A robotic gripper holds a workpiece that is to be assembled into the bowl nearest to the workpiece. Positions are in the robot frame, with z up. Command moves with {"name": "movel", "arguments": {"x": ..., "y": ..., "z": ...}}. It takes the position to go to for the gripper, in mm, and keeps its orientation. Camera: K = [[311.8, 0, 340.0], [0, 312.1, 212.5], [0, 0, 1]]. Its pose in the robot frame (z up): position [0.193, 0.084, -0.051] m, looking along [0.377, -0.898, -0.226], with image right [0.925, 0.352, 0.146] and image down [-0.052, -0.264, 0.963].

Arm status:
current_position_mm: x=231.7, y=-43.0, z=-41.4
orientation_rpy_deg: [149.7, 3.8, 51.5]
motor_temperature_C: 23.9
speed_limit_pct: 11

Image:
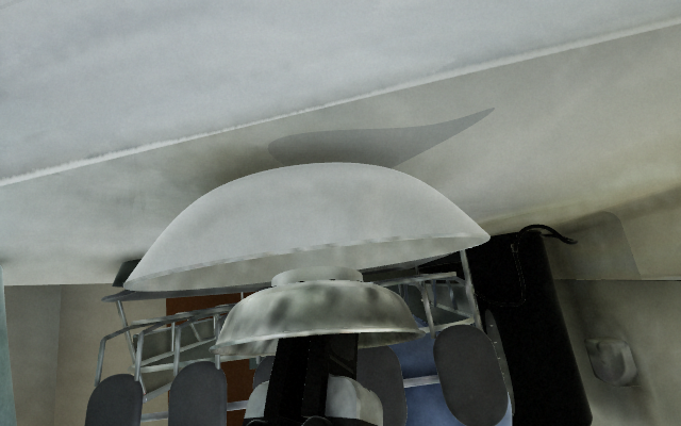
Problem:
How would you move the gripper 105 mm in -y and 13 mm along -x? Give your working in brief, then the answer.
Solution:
Now at x=231.7, y=-43.0, z=-41.4
Move by x=-13.0, y=-105.0, z=0.0
x: 231.7 - 13.0 = 218.7
y: -43.0 - 105.0 = -148.0
z: -41.4 + 0.0 = -41.4
Answer: {"name": "movel", "arguments": {"x": 218.7, "y": -148.0, "z": -41.4}}
